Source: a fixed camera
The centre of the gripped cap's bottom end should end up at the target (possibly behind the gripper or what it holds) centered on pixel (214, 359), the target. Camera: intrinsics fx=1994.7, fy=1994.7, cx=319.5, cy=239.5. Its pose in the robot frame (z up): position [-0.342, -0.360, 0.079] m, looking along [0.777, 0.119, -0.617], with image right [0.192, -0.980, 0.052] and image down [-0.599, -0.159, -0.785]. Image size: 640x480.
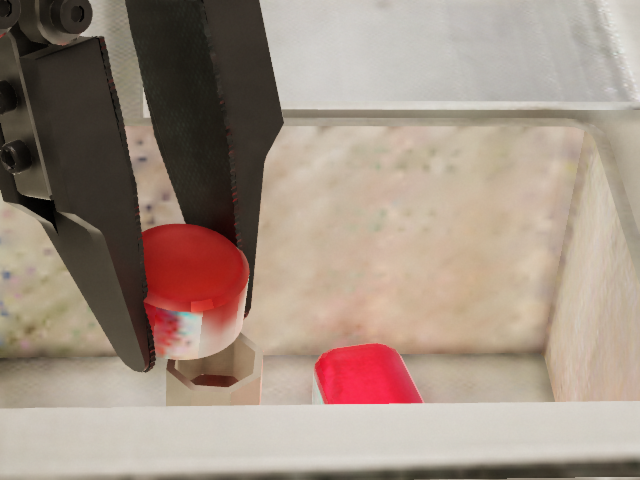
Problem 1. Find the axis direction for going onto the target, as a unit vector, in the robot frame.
[0.00, 0.00, -1.00]
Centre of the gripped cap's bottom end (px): x=177, y=317
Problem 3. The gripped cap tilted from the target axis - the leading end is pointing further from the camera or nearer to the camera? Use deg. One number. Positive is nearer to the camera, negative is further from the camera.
-2
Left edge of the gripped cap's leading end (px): x=111, y=313
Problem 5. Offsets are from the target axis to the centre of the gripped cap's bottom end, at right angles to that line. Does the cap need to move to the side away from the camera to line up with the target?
No
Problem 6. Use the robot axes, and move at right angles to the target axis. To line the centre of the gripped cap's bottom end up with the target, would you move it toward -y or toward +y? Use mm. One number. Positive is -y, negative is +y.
+6.8
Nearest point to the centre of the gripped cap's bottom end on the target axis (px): x=215, y=323
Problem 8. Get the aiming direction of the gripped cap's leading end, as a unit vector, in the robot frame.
[0.01, 0.06, -1.00]
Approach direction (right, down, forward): [-0.05, 0.78, 0.62]
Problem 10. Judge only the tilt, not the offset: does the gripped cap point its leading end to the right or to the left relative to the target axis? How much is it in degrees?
Left, 3 degrees
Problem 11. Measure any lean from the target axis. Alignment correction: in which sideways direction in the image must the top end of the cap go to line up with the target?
Left
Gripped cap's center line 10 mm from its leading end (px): x=181, y=274
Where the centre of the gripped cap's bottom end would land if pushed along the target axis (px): x=177, y=353
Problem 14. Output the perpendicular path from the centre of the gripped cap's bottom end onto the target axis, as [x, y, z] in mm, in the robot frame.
[0.0, -6.8, 0.0]
